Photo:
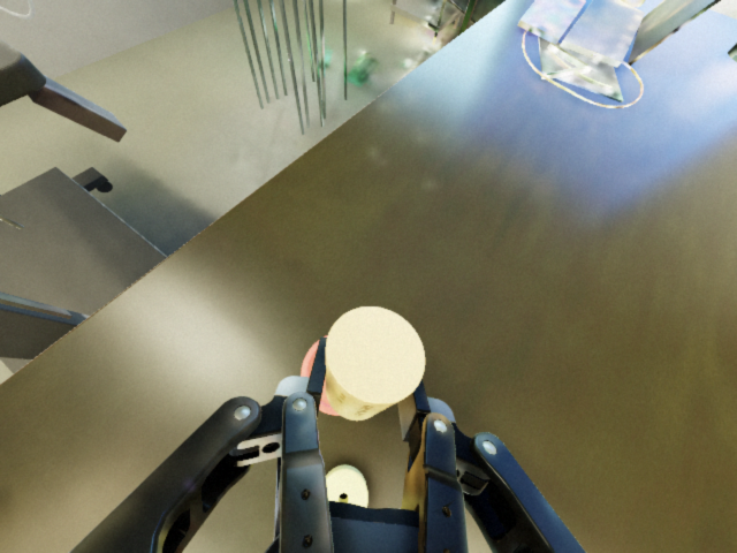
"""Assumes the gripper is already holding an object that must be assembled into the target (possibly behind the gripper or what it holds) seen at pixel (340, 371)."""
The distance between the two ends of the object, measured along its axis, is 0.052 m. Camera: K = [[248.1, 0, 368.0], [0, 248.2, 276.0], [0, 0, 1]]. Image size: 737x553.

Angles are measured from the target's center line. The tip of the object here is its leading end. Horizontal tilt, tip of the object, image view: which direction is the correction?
Right
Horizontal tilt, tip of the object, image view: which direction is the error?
Left
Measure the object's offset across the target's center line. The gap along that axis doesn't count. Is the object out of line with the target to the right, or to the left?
right
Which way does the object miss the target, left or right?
right
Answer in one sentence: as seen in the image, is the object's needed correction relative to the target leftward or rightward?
Its needed correction is leftward.
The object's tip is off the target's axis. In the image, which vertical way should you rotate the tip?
Up
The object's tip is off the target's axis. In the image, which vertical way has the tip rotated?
Down
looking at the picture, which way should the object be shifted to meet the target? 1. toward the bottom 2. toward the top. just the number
2
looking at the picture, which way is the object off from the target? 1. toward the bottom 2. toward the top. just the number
1
